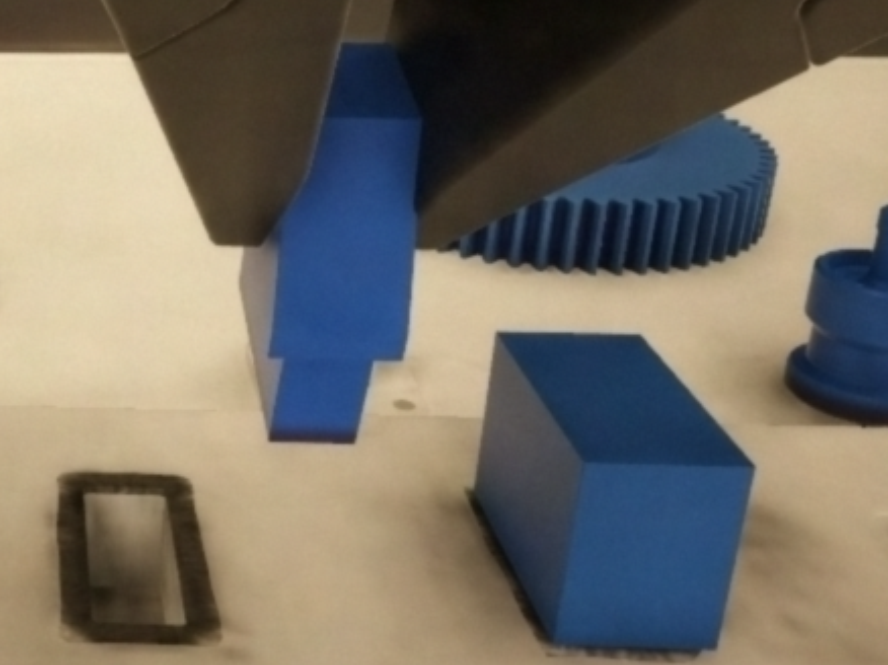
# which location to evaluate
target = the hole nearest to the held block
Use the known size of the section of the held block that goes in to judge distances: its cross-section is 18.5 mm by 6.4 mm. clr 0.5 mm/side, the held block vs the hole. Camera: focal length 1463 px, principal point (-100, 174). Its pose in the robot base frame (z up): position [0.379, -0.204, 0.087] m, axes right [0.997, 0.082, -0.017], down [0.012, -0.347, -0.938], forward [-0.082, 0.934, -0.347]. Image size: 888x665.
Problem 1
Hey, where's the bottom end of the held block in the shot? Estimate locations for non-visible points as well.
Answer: (292, 357)

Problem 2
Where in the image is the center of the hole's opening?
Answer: (131, 550)

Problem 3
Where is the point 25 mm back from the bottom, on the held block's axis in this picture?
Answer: (341, 97)

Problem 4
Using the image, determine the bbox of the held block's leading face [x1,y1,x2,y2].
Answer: [238, 282, 355, 444]

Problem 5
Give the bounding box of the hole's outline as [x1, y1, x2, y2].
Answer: [82, 485, 188, 626]

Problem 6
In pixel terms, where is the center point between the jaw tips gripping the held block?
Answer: (300, 210)

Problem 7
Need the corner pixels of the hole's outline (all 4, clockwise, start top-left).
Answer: (82, 485), (166, 488), (188, 626), (90, 622)

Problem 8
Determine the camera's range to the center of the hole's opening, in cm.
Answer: 12.8 cm

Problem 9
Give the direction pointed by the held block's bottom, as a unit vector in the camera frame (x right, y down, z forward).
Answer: [0.02, 0.81, 0.59]

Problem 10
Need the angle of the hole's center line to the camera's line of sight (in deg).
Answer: 56°

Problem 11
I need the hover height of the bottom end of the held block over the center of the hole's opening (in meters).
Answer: 0.0172 m

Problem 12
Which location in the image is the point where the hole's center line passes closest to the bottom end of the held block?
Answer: (139, 367)

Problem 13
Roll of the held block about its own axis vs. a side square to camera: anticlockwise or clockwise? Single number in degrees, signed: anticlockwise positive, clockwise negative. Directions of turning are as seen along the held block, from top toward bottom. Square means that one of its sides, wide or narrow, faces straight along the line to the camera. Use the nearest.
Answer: 15

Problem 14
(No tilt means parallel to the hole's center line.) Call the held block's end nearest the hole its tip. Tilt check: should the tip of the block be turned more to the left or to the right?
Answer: right

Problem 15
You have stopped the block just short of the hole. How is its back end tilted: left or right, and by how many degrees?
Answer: Right, 3°

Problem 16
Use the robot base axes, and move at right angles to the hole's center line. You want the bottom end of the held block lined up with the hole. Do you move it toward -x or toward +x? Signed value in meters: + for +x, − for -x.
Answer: -0.0123

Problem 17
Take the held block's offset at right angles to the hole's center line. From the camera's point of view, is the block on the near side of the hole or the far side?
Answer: The far side.

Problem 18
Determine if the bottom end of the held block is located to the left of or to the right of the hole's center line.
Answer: right

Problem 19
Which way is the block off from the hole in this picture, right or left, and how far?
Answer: Right, 11.9 mm

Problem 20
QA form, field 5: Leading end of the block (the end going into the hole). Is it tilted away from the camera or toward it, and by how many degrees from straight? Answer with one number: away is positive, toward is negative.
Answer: 16°

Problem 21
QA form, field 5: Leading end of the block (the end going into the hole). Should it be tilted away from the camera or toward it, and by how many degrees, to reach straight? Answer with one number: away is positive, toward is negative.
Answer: -16°

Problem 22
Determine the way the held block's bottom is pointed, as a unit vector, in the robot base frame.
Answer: [-0.02, 0.28, -0.96]

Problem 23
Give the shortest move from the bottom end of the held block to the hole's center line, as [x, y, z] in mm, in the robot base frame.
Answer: [-12.3, -2.2, 0.0]
